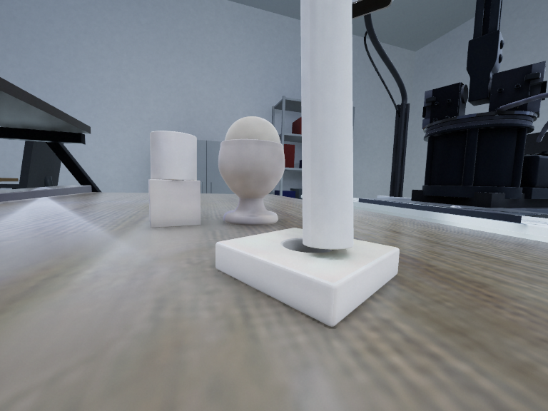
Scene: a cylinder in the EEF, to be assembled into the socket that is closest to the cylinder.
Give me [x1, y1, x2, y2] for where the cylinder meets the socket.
[250, 50, 510, 310]
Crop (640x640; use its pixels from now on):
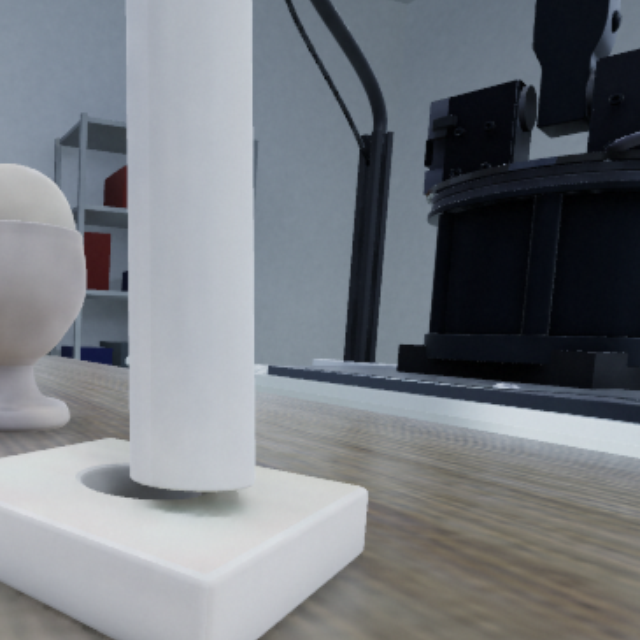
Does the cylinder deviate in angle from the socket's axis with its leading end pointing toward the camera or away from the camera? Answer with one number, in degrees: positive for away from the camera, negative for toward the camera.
-4.2
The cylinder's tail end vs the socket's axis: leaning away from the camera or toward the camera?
away
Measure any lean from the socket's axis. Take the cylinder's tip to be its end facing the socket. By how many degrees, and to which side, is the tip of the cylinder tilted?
2.2° to the right
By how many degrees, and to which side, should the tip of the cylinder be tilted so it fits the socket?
2.2° to the left
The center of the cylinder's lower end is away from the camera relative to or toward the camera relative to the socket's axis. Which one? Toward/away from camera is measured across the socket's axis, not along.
toward
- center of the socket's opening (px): (143, 479)
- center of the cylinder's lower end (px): (191, 479)
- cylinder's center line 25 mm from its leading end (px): (192, 274)
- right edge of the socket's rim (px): (209, 484)
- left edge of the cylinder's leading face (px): (130, 477)
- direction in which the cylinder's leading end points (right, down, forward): [0.00, 1.00, 0.02]
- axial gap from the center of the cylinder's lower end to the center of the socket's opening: 2.3 mm
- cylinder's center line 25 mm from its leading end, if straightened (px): (201, 272)
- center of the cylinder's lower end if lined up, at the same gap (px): (144, 462)
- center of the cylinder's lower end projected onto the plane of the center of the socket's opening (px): (190, 498)
